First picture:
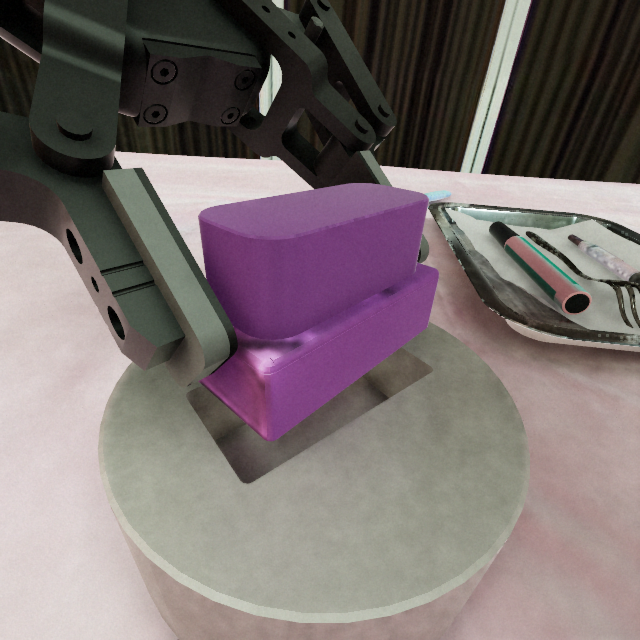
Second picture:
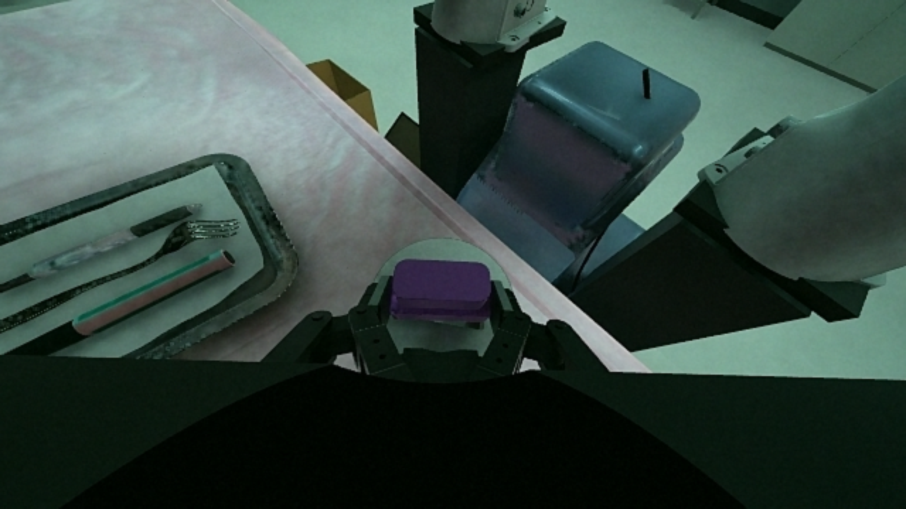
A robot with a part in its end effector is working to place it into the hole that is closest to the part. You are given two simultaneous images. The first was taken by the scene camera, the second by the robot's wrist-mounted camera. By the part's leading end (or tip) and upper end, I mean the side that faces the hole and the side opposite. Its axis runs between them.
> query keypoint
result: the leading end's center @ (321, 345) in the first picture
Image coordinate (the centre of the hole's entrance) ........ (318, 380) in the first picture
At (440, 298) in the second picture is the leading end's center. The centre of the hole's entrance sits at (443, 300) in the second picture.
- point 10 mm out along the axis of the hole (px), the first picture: (321, 352)
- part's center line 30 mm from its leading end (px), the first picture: (327, 238)
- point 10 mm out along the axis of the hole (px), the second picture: (443, 296)
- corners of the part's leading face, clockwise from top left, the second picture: (397, 275), (484, 279), (485, 322), (392, 319)
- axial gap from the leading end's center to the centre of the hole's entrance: 10.3 mm
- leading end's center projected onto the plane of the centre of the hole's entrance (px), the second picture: (440, 302)
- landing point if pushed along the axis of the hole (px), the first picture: (319, 374)
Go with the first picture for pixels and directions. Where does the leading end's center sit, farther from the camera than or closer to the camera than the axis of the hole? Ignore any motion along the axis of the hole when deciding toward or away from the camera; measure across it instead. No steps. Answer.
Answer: farther
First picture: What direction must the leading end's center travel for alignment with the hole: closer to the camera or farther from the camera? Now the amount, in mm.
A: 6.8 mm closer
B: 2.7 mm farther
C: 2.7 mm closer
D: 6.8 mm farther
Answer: C
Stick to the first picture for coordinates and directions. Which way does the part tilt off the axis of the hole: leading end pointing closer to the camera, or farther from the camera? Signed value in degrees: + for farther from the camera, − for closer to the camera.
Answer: -1
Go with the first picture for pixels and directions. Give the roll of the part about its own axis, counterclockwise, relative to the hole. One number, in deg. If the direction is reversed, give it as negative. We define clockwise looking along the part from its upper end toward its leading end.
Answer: 8
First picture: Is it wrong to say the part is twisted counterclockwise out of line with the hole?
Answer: No
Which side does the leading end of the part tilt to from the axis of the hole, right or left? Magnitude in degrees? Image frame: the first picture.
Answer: right, 1 degree
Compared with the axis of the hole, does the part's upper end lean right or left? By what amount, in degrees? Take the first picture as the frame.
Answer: left, 1 degree
